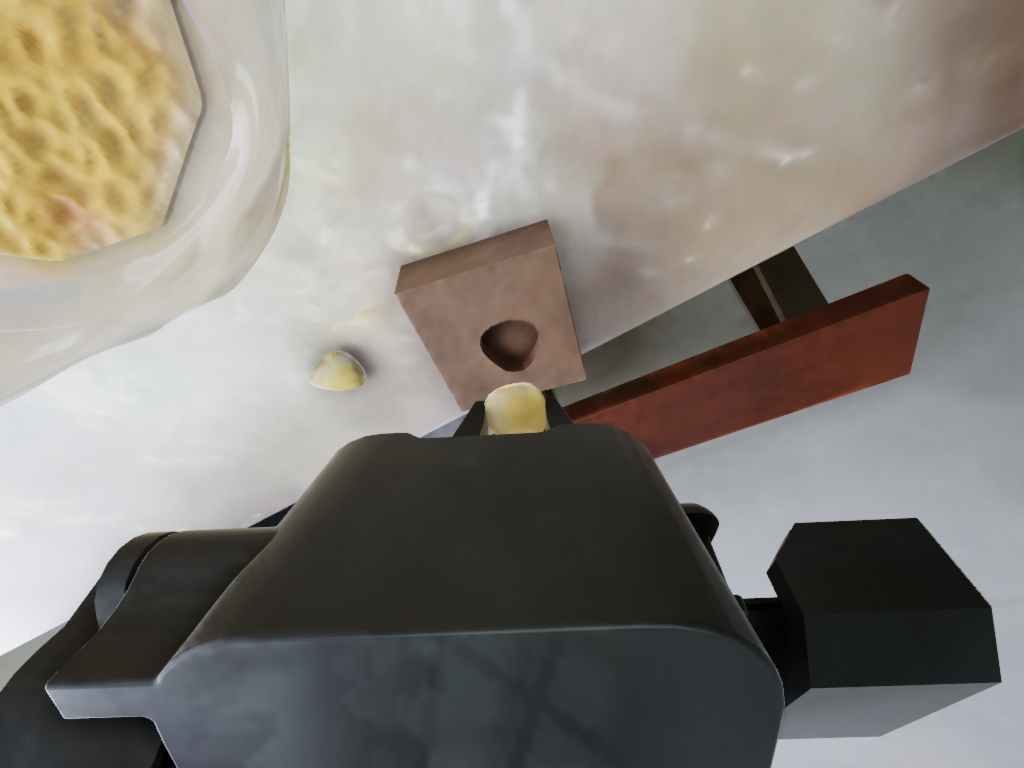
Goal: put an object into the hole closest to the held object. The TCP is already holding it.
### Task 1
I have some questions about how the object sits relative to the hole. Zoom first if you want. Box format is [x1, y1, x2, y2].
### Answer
[400, 290, 620, 510]
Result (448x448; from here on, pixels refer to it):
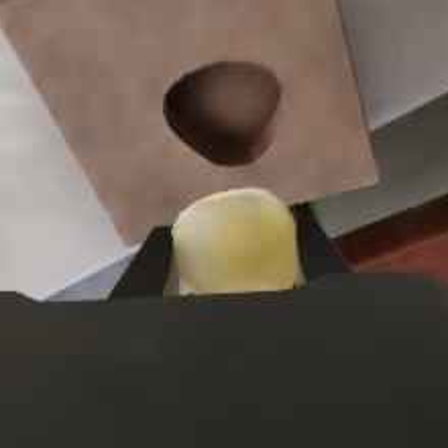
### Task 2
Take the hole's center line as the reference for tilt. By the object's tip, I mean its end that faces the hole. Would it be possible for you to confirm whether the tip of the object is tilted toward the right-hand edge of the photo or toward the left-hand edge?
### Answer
It is tilted toward the right-hand edge.
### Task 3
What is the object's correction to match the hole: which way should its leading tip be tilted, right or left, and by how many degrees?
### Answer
Left, 2 degrees
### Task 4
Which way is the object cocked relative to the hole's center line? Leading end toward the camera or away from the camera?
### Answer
away
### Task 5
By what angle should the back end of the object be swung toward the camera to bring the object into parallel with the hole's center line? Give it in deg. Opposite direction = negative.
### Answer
-12
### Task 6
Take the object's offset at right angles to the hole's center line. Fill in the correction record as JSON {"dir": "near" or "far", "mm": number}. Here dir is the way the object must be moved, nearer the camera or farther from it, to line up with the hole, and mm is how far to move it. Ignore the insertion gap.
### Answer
{"dir": "near", "mm": 5.2}
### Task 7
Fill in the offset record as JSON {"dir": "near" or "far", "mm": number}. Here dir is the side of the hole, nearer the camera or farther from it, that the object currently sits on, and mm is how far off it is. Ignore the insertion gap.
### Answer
{"dir": "far", "mm": 5.2}
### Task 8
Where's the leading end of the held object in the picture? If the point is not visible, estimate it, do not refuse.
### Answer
(241,240)
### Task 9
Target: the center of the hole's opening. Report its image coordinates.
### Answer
(228,116)
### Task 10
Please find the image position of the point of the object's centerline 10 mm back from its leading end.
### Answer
(242,270)
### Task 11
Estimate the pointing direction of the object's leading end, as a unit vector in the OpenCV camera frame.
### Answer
[-0.01, -0.52, 0.85]
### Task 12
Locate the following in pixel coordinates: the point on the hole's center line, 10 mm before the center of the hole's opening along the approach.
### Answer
(232,146)
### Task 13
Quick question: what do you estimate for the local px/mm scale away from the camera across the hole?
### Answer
3.5
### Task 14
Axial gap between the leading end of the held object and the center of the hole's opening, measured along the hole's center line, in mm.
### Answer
32.7 mm
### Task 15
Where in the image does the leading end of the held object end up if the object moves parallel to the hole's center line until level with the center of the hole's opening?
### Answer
(228,134)
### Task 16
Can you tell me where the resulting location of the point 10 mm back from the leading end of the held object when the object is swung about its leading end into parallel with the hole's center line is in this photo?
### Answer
(245,279)
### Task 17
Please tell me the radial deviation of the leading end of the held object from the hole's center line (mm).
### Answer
5.2 mm
